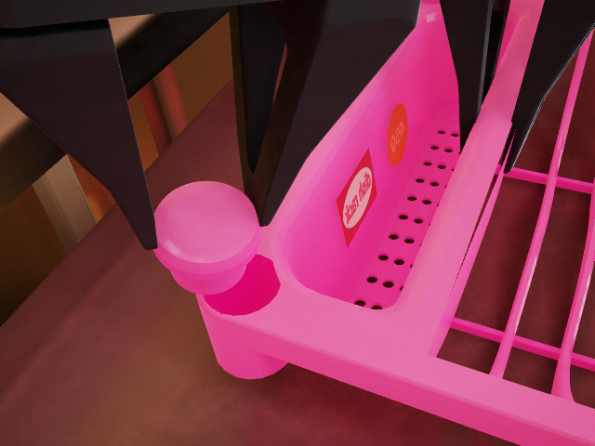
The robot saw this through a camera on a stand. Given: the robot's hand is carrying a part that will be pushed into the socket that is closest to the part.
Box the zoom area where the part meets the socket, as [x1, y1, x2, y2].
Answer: [110, 130, 330, 350]
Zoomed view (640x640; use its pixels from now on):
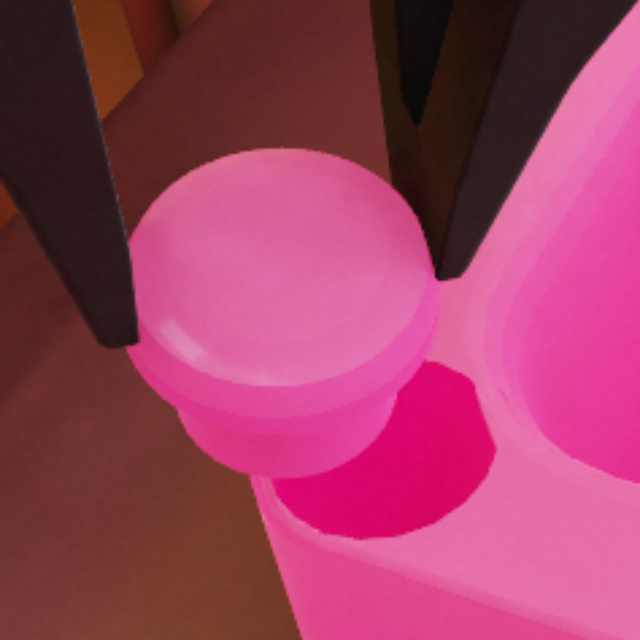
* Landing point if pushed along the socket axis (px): [303, 440]
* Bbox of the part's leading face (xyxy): [173, 292, 397, 479]
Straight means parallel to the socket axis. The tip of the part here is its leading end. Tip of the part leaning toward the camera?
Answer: No
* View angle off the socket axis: 41°
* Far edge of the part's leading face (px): [267, 294]
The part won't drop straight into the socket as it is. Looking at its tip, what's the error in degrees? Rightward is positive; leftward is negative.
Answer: -7°
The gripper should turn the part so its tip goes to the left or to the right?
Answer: So the tip goes to the right.
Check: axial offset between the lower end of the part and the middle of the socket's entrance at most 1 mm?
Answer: No
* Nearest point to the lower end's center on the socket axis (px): [370, 386]
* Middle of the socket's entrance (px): [384, 445]
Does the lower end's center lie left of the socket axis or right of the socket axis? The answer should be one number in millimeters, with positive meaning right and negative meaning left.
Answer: -7.8
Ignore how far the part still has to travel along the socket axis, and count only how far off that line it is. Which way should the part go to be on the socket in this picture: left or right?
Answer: right
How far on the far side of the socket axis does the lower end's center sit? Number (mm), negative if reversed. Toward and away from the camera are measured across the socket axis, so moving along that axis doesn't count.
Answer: 3.5
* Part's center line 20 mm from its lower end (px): [279, 261]
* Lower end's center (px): [286, 382]
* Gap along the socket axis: 9.0 mm
